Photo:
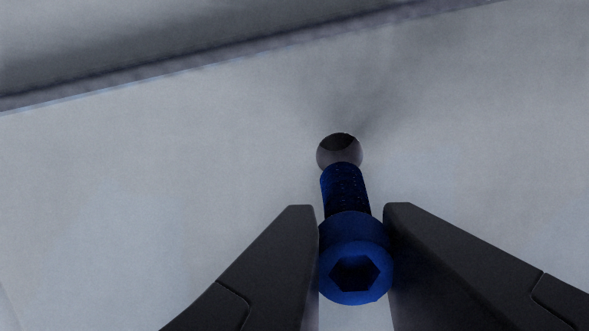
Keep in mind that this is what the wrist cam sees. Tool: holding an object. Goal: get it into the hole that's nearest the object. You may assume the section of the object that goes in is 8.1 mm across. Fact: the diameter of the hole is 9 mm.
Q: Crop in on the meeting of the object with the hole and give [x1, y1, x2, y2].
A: [210, 110, 400, 300]
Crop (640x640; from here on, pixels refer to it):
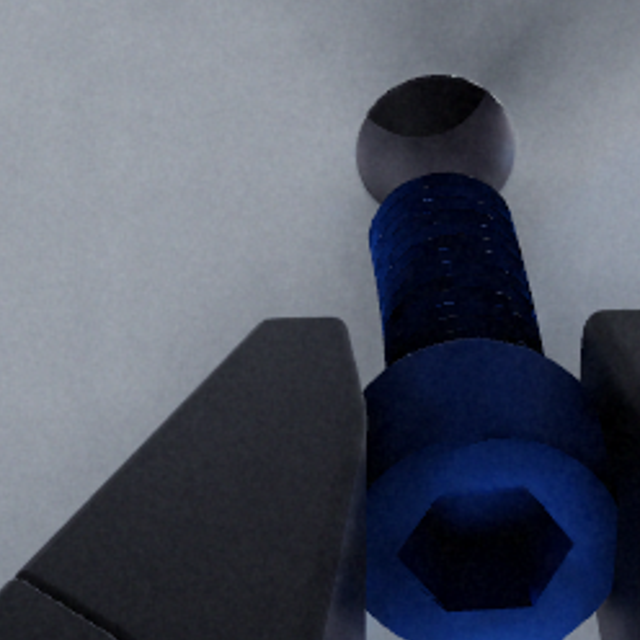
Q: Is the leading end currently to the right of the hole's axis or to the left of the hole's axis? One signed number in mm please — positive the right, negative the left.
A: -1
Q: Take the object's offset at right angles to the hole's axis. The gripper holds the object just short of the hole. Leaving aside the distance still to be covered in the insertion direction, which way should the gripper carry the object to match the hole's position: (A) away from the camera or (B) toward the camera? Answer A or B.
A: B
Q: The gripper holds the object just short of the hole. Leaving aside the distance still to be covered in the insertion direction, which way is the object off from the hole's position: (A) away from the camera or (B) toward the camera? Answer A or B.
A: A
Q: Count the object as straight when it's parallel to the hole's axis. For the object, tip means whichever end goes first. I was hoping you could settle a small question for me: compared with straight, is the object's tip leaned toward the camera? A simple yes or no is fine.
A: Yes
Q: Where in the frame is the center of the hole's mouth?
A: (436, 151)
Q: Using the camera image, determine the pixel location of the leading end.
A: (441, 230)
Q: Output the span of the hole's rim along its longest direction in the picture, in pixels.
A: 157
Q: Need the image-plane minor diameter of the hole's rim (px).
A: 145
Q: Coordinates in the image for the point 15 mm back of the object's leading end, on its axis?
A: (463, 383)
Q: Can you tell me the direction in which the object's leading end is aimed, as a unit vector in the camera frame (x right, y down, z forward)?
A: [-0.01, -0.48, 0.88]
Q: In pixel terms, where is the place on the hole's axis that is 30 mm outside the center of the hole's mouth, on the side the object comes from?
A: (484, 389)
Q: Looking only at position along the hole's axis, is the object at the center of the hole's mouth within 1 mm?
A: no
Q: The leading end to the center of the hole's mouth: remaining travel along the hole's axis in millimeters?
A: 8 mm
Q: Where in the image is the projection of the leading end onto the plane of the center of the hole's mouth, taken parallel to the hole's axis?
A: (431, 177)
